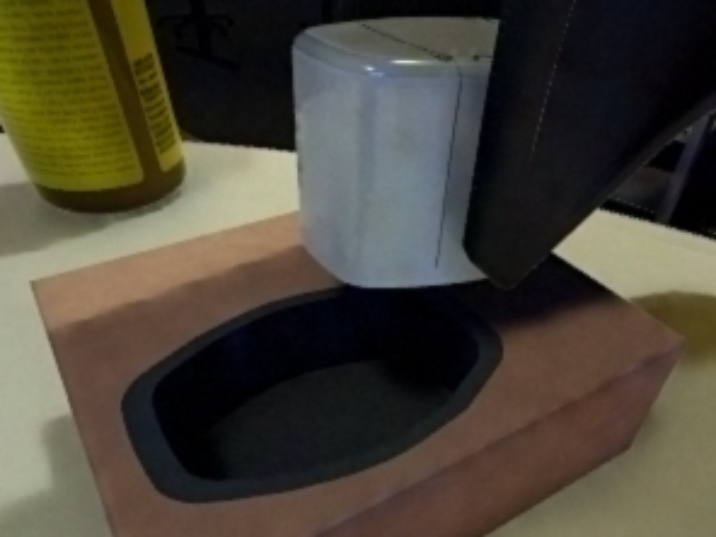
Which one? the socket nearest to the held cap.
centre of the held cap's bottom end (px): (439, 232)
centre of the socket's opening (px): (324, 369)
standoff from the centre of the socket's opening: 11.7 mm
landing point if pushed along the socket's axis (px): (434, 292)
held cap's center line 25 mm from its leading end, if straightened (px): (454, 54)

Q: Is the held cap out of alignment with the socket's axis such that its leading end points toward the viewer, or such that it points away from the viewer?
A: toward

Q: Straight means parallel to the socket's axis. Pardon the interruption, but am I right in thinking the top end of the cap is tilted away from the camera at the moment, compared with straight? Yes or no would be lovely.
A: Yes

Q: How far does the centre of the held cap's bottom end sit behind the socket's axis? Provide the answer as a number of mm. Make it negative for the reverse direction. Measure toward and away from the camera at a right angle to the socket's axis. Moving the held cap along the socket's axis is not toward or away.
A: 20.8

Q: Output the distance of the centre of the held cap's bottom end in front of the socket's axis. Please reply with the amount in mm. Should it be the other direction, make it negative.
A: -20.8

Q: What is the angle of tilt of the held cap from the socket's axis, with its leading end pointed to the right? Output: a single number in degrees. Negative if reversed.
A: -3

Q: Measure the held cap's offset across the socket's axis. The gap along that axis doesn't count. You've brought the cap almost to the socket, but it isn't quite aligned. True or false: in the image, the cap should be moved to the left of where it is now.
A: True
